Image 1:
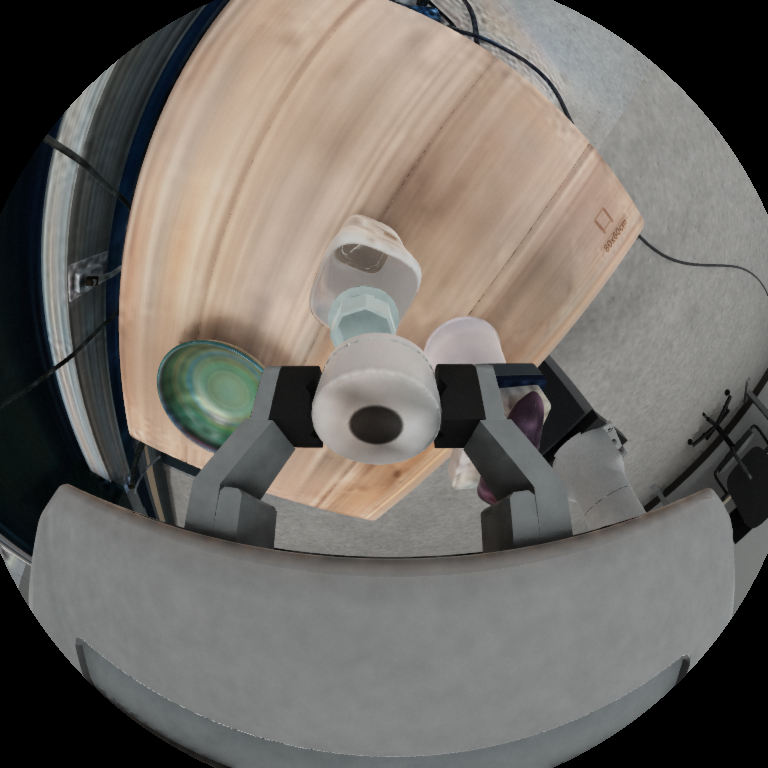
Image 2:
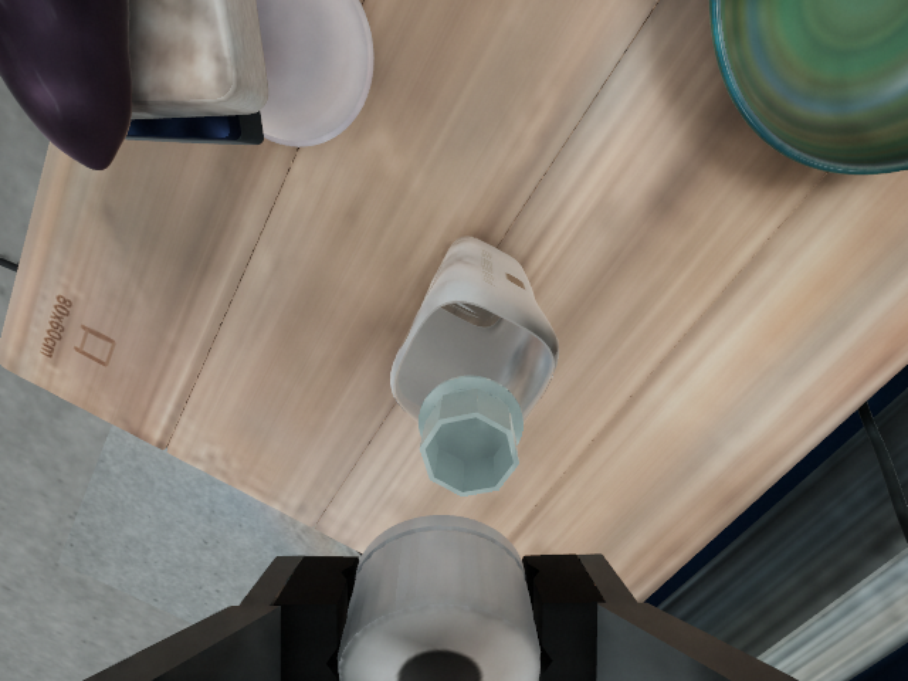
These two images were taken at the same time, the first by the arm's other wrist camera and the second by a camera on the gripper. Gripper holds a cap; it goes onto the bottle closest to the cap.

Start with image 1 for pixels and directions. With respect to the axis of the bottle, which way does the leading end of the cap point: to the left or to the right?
Right
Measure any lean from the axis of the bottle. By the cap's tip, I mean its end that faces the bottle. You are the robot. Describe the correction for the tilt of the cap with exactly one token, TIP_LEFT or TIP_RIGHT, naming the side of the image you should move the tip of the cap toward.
TIP_LEFT
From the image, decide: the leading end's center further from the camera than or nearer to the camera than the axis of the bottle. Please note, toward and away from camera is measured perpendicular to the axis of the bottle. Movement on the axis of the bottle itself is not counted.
Nearer
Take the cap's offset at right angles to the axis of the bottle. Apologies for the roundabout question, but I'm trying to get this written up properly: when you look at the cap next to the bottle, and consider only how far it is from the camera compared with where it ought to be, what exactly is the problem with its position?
It's too close to the camera
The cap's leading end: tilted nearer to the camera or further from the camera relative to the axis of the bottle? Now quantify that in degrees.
Further, 1°
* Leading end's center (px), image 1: (378, 382)
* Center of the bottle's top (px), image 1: (363, 336)
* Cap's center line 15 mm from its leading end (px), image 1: (376, 419)
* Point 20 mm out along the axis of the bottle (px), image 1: (363, 365)
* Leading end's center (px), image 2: (440, 579)
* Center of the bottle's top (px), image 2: (469, 456)
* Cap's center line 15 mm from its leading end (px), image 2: (439, 662)
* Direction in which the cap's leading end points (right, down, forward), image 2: [-0.02, -0.35, 0.94]
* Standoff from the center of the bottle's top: 0.0344 m
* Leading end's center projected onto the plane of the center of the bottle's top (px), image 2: (451, 467)
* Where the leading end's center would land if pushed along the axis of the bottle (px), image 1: (374, 327)
